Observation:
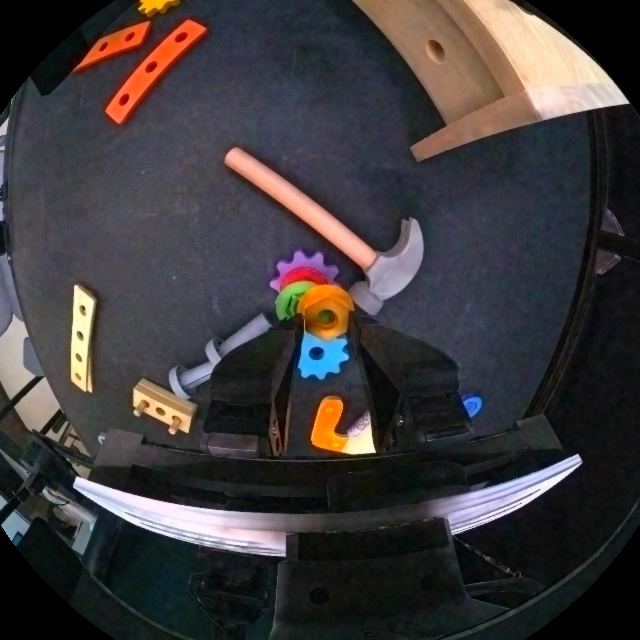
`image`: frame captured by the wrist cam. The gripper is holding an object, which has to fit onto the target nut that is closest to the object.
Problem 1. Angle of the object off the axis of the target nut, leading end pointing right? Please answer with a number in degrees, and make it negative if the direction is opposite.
0

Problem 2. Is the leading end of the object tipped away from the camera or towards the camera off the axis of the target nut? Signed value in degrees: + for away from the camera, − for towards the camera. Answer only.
0

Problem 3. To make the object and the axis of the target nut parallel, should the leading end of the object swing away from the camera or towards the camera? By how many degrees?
0°
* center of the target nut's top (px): (304, 308)
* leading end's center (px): (325, 311)
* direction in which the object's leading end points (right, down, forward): [-0.03, -0.41, 0.91]
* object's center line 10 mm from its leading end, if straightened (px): (326, 318)
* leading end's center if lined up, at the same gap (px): (303, 310)
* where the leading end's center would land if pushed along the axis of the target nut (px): (325, 309)
